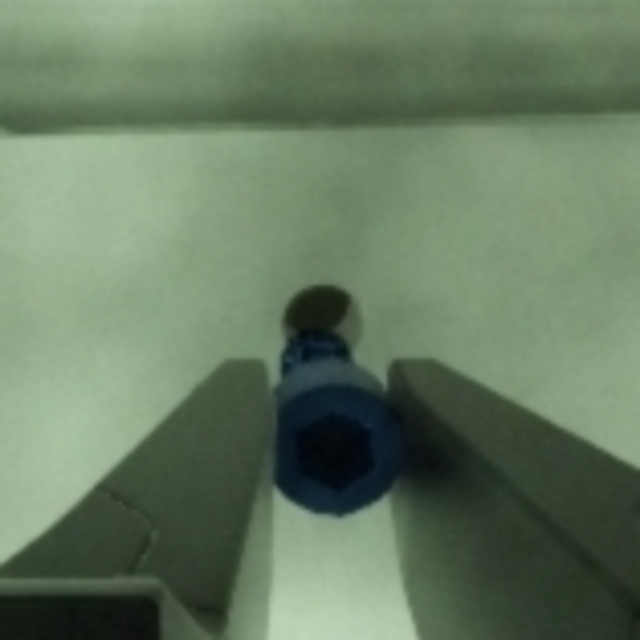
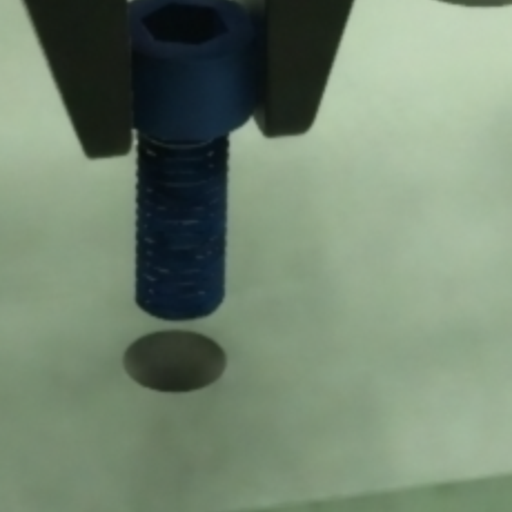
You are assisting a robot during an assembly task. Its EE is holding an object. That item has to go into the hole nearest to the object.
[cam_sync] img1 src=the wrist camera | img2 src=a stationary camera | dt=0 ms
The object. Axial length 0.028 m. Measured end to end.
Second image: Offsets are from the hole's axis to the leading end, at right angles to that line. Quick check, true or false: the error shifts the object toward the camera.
False
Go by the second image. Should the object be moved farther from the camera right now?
No
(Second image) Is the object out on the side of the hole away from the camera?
Yes
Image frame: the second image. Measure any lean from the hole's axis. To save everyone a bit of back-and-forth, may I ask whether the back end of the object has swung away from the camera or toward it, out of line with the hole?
Away
